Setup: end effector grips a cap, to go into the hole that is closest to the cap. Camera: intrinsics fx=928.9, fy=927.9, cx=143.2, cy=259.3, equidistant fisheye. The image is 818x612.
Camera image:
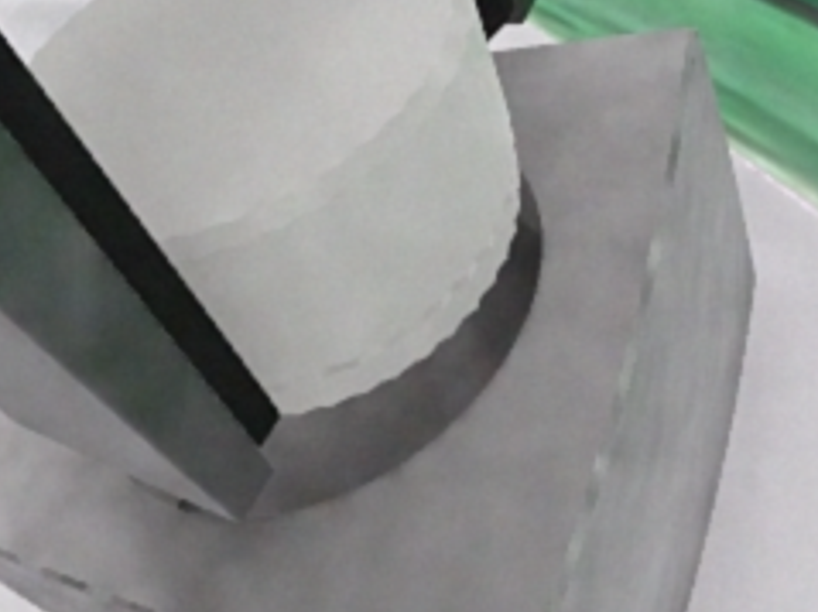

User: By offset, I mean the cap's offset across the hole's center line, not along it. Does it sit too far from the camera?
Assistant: Yes.
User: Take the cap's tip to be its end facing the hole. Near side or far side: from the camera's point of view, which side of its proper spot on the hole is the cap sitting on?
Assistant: Far side
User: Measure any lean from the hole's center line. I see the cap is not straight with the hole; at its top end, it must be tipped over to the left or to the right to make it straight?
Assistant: It must be tipped to the left.
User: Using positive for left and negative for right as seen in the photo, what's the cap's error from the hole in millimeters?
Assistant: -3.0 mm
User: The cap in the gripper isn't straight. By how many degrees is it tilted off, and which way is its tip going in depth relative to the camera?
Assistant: 8°, tip away from the camera
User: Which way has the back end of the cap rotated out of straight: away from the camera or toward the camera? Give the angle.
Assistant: Toward the camera, 8°
